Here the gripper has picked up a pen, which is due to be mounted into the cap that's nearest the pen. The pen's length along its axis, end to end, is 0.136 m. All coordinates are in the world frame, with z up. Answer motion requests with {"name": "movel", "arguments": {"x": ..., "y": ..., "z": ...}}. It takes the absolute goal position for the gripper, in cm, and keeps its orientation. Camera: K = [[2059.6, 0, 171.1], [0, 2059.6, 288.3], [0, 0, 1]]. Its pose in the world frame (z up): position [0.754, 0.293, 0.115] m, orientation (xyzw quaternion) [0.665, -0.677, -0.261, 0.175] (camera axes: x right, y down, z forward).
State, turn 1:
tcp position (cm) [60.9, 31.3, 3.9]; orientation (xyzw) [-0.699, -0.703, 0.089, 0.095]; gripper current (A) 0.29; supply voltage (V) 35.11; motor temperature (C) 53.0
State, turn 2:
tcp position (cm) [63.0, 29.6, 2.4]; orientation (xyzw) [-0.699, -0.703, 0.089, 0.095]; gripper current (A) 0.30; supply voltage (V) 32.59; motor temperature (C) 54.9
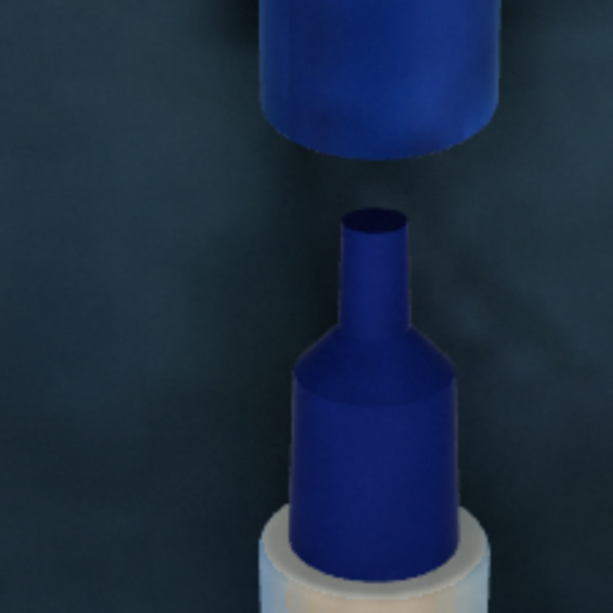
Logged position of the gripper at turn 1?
[60.9, 31.3, 3.9]

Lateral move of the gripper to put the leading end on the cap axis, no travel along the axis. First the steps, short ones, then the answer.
Now at [63.0, 29.6, 2.4]
Move by [0.0, 0.0, -0.4]
x: 63.0 + 0.0 = 63.0
y: 29.6 + 0.0 = 29.6
z: 2.4 - 0.4 = 2.0
Answer: {"name": "movel", "arguments": {"x": 63.0, "y": 29.6, "z": 2.0}}
